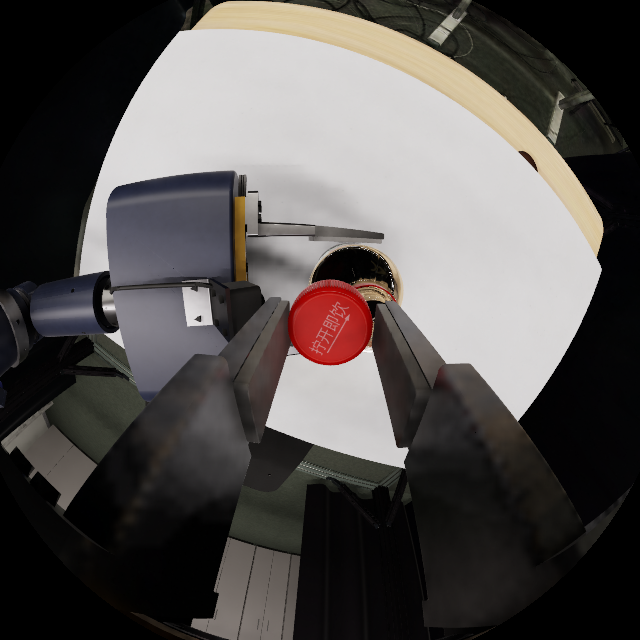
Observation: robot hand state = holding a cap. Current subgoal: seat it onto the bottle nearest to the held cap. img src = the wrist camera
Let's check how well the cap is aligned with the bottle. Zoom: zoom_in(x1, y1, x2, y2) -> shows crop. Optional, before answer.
zoom_in(260, 170, 490, 400)
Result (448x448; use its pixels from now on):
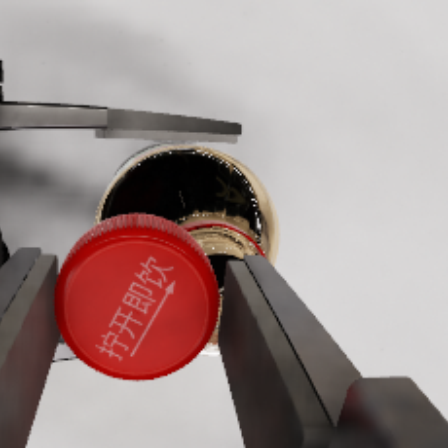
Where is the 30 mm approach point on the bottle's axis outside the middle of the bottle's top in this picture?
[248, 372]
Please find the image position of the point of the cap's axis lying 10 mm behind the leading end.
[136, 306]
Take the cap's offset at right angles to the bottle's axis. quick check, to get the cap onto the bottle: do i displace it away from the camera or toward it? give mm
away from the camera, 9.6 mm
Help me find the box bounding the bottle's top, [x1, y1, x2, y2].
[158, 246, 274, 356]
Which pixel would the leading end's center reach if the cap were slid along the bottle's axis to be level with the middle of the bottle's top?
[136, 280]
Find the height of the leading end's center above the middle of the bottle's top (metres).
0.0048 m
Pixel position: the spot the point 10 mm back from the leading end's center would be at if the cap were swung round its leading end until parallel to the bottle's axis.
[137, 306]
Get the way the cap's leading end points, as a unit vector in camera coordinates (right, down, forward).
[0.04, -0.33, 0.94]
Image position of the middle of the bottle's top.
[217, 304]
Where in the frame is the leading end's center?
[136, 287]
